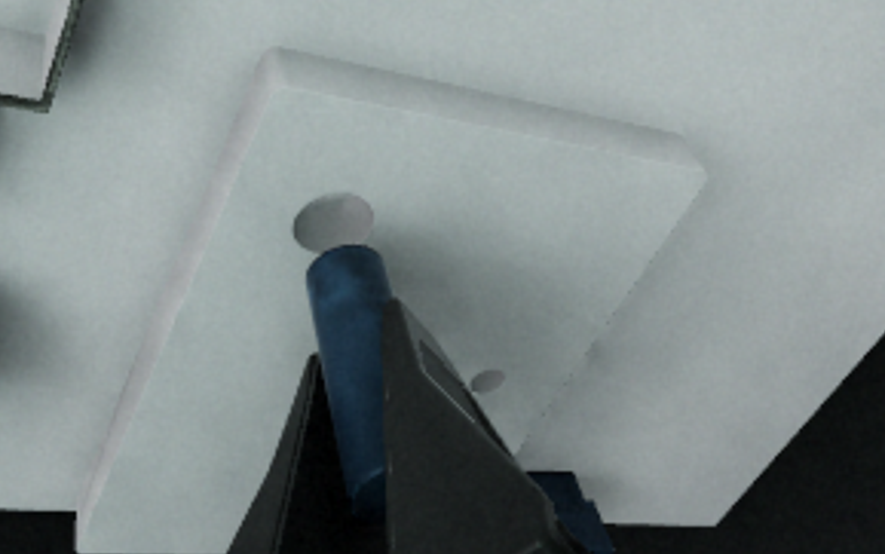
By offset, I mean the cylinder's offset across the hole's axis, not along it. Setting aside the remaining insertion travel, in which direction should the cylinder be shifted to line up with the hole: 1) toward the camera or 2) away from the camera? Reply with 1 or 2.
2
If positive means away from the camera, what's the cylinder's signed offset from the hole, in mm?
-2 mm
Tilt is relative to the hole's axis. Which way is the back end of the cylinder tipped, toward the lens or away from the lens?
Toward the lens
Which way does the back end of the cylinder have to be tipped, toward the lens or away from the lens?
Away from the lens
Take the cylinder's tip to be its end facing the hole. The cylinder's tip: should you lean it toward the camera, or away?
toward
